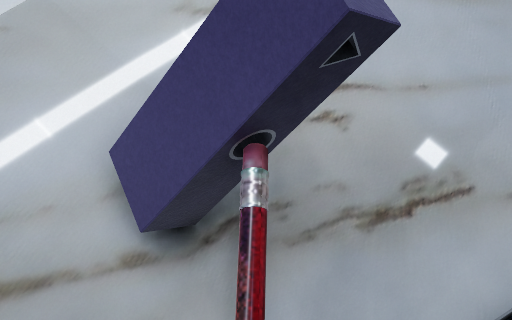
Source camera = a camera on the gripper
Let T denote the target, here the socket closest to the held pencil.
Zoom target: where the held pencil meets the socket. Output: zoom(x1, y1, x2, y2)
zoom(170, 90, 360, 280)
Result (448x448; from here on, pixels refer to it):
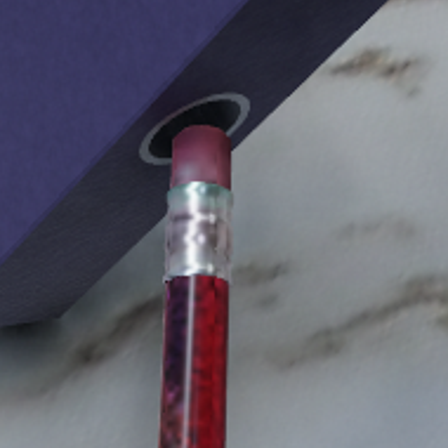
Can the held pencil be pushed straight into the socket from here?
No. Swing the held pencil's back end 26 deg right and 6 deg away from the camera, pivoting on its leading end. Move the held pencil 2.1 mm away from the camera. Then guide it straight in.
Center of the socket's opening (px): (195, 129)
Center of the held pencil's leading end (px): (202, 135)
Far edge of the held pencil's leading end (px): (207, 148)
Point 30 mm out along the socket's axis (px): (304, 340)
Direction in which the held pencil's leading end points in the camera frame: [0.03, -0.91, 0.42]
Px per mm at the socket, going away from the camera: 3.2
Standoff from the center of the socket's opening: 2.1 mm
